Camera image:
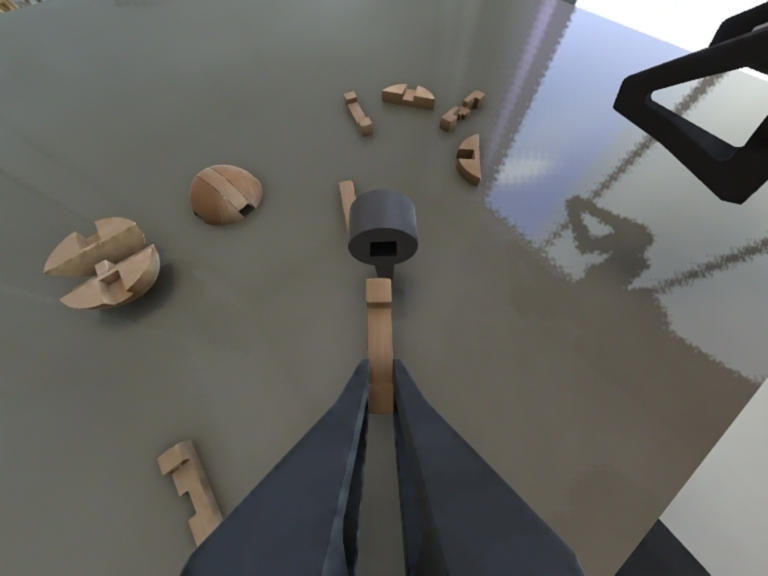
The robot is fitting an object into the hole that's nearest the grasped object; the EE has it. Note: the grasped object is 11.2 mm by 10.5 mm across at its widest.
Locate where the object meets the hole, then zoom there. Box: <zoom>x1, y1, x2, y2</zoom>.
<zoom>320, 230, 470, 380</zoom>
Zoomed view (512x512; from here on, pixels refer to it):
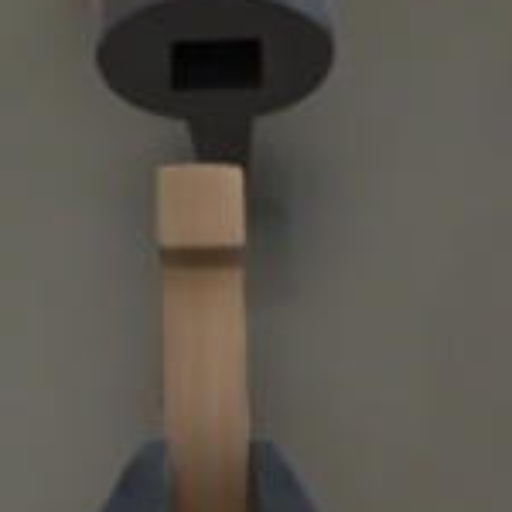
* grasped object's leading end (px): (199, 165)
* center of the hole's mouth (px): (215, 65)
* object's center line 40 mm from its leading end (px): (206, 469)
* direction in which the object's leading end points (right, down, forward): [-0.03, -0.99, 0.17]
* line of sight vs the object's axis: 78°
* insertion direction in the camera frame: [-0.02, -0.91, 0.41]
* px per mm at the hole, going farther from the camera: 3.8
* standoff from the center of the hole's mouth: 16 mm
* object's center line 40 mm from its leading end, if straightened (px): (204, 471)
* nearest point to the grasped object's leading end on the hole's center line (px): (217, 164)
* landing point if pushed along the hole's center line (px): (198, 66)
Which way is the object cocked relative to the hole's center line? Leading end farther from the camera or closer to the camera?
closer
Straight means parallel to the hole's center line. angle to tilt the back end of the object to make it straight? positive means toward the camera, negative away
+14°
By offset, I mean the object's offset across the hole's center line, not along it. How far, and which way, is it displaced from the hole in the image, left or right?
2 mm left
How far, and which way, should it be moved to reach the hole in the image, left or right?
2 mm right
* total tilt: 14°
